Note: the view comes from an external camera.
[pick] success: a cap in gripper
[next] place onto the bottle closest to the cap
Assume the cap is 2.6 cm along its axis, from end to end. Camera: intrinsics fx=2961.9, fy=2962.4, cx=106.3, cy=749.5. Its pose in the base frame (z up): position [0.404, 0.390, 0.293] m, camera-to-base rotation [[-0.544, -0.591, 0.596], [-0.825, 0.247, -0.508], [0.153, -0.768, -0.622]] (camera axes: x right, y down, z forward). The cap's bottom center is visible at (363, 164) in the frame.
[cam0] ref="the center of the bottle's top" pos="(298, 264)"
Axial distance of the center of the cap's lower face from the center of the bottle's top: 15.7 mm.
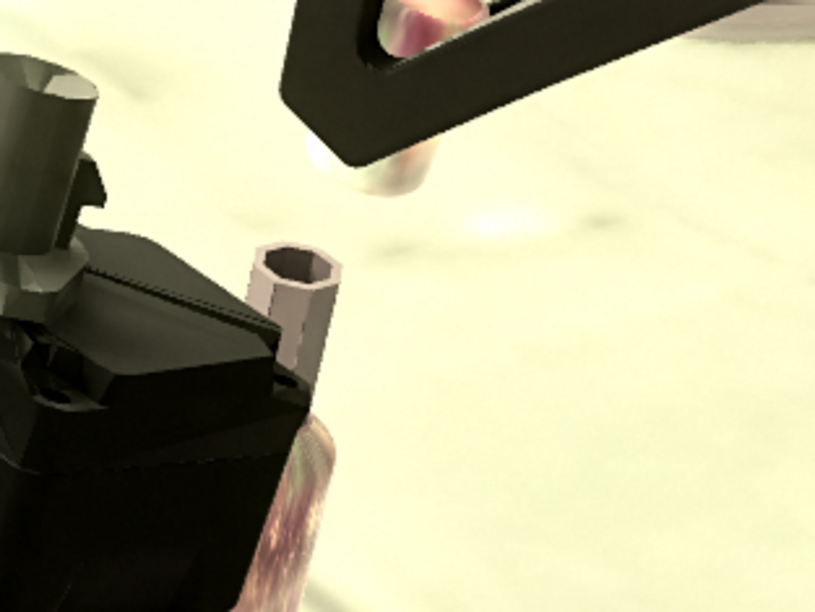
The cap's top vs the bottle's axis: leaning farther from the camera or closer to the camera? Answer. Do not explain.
closer
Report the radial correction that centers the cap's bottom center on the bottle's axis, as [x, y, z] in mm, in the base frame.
[2.7, 5.0, 0.0]
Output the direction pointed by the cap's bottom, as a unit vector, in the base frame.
[0.11, 0.07, -0.99]
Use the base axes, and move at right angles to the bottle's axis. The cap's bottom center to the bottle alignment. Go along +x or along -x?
+x
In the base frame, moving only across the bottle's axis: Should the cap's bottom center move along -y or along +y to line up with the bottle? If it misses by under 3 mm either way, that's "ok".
+y
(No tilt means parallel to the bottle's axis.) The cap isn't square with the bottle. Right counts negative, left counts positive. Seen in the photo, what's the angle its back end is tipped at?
-7°
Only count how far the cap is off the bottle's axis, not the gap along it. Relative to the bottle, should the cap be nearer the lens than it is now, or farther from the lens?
Nearer
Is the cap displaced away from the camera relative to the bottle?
Yes
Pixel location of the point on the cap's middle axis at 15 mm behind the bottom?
(401, 66)
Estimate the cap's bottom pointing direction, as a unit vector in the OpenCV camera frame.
[-0.27, 0.71, 0.65]
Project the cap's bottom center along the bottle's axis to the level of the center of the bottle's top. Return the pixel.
(339, 268)
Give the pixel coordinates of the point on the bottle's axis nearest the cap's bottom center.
(321, 160)
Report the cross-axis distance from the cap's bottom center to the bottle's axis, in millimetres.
5.7
